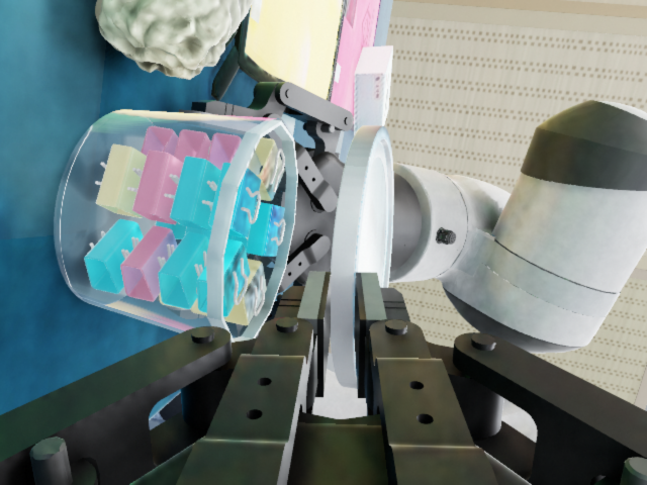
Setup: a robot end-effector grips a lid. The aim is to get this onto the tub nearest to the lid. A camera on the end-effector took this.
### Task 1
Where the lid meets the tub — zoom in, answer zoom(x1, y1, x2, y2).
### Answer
zoom(100, 30, 490, 420)
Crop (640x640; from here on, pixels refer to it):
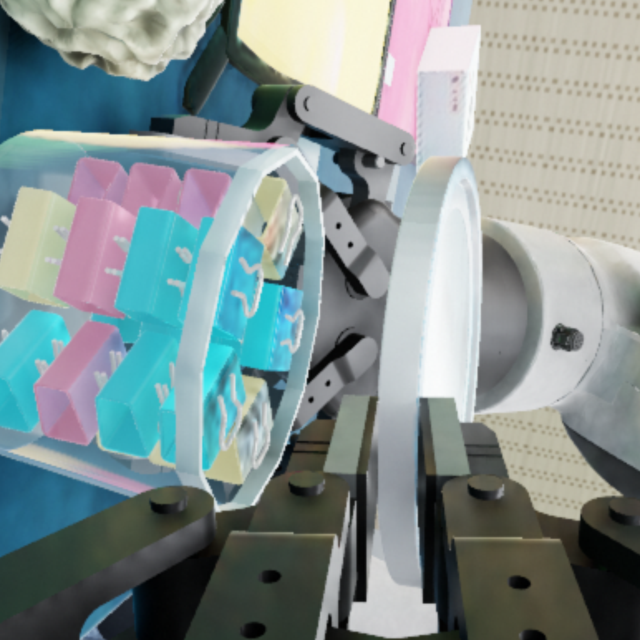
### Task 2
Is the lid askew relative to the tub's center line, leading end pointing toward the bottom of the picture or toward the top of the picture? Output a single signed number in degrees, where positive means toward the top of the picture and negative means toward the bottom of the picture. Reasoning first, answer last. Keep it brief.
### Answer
Leading end at (424, 370)
10 mm back along its center line: (463, 373)
If it were straight, that would be at (463, 377)
The difference has a component of 4.3 px toward the top of the picture
At about 4.01 px/mm, that's 4.3 / 4.01 = 1.1 mm
Its rear end leans asin(1.1 / 10) = 6° that way, so its leading end points toward the bottom of the picture
Answer: -6
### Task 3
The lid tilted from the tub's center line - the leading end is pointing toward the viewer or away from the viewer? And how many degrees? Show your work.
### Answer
If it were straight, the lid would be seen about 84° from end-on
It's seen about 81° from end-on
Its rear end leans 84 - 81 = 3° toward the viewer, so its leading end points away from the viewer
Answer: Away, 3°
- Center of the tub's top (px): (273, 338)
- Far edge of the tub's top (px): (315, 346)
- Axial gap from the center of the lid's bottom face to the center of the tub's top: 40.5 mm
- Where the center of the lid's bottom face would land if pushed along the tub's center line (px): (271, 341)
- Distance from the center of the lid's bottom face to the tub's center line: 1.5 mm
